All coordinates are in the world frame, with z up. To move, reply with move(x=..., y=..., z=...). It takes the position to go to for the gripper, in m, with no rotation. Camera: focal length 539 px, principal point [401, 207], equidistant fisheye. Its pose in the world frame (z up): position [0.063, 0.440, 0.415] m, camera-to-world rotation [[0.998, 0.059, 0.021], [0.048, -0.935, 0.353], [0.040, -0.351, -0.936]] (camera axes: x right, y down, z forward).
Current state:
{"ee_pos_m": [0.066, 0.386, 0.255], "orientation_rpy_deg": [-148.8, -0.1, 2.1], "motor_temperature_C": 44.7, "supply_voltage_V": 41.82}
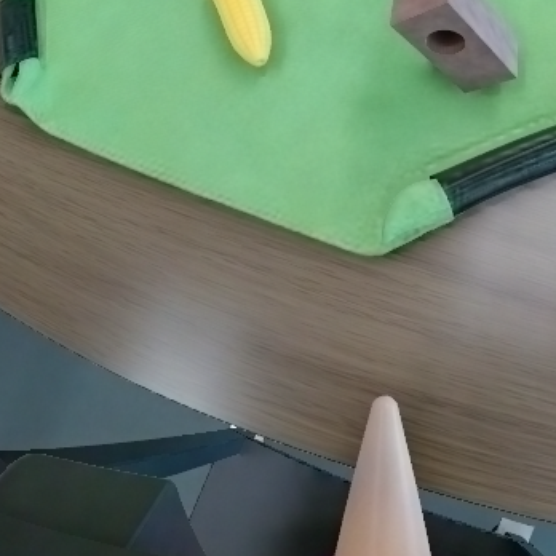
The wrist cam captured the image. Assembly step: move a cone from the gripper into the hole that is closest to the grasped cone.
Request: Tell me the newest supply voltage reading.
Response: 41.82 V
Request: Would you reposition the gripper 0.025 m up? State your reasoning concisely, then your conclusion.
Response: Now at [0.066, 0.386, 0.255]
Move by [0.000, 0.000, 0.025]
x: 0.066 + 0.000 = 0.066
y: 0.386 + 0.000 = 0.386
z: 0.255 + 0.025 = 0.280
Answer: move(x=0.066, y=0.386, z=0.280)
